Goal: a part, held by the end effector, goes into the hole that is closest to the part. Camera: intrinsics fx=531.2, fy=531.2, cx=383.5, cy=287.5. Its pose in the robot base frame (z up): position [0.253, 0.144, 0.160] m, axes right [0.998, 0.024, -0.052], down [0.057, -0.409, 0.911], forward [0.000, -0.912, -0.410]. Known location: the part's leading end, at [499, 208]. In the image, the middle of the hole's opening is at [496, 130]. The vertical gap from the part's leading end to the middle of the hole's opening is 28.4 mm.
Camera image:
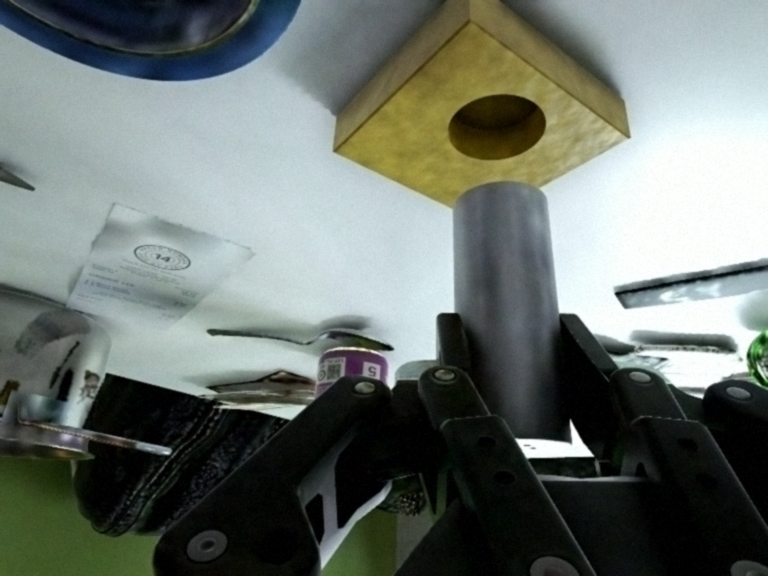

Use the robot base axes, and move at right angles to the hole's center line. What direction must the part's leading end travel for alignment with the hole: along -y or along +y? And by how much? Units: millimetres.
6 mm +y
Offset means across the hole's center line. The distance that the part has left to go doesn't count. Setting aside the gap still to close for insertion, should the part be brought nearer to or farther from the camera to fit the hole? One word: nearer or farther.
nearer
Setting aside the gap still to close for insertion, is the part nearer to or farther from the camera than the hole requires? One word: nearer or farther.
farther
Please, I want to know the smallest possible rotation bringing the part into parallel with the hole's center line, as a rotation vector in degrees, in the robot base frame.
[0, -1, 0]
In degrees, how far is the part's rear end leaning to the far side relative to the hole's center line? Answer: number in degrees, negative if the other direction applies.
0
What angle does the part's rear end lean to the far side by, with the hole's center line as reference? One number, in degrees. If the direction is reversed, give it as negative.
0
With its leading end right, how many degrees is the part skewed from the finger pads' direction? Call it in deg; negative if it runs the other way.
1
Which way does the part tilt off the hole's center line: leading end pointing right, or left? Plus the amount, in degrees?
1° left
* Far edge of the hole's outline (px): [497, 160]
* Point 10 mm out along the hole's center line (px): [497, 153]
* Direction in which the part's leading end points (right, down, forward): [0.04, -0.91, 0.41]
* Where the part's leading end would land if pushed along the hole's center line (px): [496, 141]
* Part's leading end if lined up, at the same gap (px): [498, 198]
